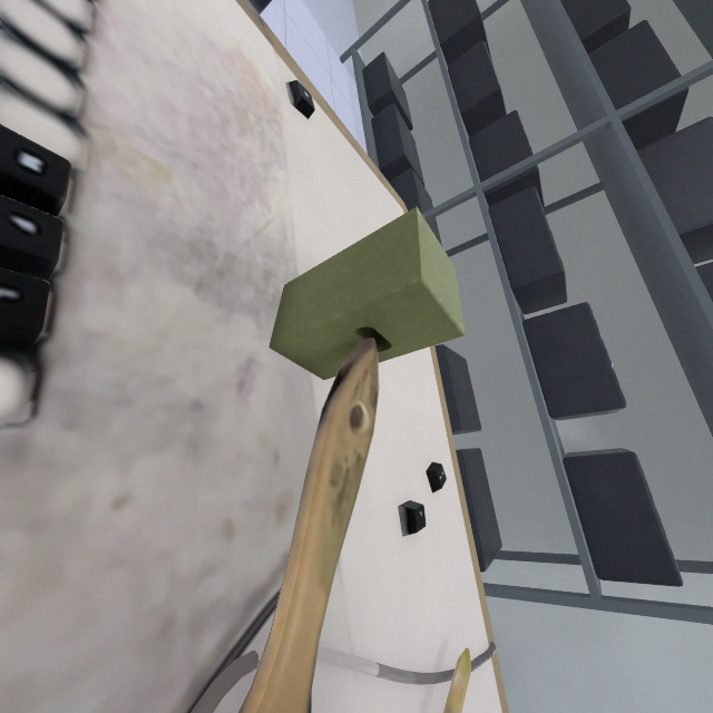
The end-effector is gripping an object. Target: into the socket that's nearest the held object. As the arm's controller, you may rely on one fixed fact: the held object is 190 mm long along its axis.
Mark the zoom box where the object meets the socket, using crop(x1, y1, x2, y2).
crop(280, 270, 470, 460)
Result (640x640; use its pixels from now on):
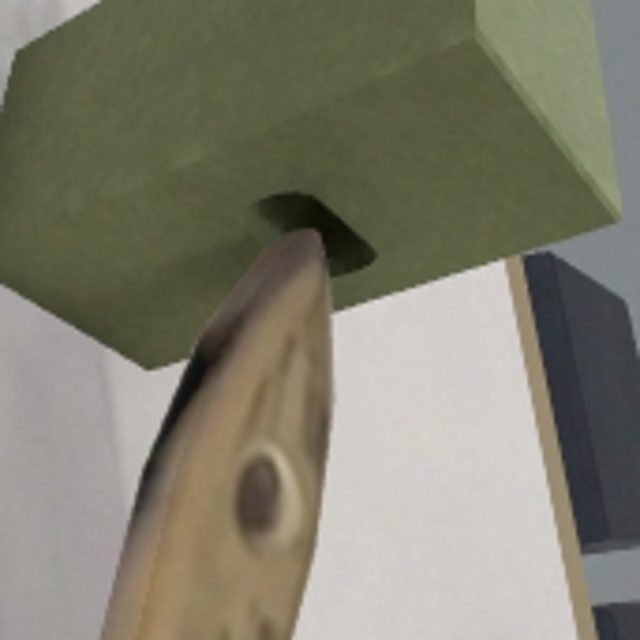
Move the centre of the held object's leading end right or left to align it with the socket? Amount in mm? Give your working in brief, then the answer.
Leading end at (303, 235), socket at (307, 237)
Gap along the axis ≈ 2.1 mm
Pushed straight in, it lands at (303, 220)
Its miss has a component of 4.7 px left
Scale that way ≈ 8.42 px/mm
Offset = 4.7 / 8.42 = 0.6 mm
So: right, 0.6 mm
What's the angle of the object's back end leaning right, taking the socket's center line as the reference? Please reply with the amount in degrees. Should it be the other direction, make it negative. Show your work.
Leading end at (303, 235)
30 mm back along its center line: (247, 474)
If it were straight, that would be at (292, 477)
The difference has a component of 45.6 px left
At about 9.79 px/mm, that's 45.6 / 9.79 = 4.7 mm
Its back end leans asin(4.7 / 30) = 9° that way, so its leading end points right
So: -9
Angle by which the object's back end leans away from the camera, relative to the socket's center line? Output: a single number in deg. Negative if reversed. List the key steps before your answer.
If it were straight, the object would be seen about 55° from end-on
It's seen about 57° from end-on
Its back end leans 57 - 55 = 2° away from the camera, so its leading end points toward the camera
So: 2
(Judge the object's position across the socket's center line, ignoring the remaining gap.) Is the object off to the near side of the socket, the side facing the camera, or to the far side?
near
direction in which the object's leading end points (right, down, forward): [0.21, -0.84, 0.49]
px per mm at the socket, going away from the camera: 4.7
